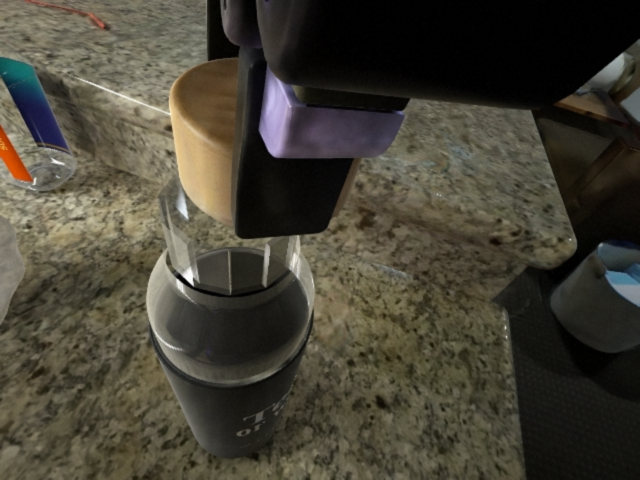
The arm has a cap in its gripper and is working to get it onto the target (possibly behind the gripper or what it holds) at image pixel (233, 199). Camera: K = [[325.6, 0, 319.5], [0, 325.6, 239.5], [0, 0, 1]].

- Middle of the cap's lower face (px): (269, 173)
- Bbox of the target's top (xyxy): [158, 158, 302, 253]
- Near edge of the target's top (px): (229, 253)
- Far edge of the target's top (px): (237, 158)
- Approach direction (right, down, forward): [-0.18, 0.66, 0.73]
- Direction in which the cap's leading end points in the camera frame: [-0.20, 0.64, 0.74]
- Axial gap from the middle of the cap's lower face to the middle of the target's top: 9.3 mm
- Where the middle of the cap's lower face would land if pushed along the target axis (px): (267, 197)
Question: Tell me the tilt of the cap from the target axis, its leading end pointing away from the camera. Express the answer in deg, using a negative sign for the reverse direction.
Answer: +1
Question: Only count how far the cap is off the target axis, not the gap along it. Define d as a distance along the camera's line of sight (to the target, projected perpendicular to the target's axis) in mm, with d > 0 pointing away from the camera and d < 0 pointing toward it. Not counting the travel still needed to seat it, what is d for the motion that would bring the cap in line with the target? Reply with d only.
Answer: -2.1
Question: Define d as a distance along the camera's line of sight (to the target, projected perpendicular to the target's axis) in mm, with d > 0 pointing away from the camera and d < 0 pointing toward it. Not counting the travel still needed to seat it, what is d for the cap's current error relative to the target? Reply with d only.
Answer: 2.1
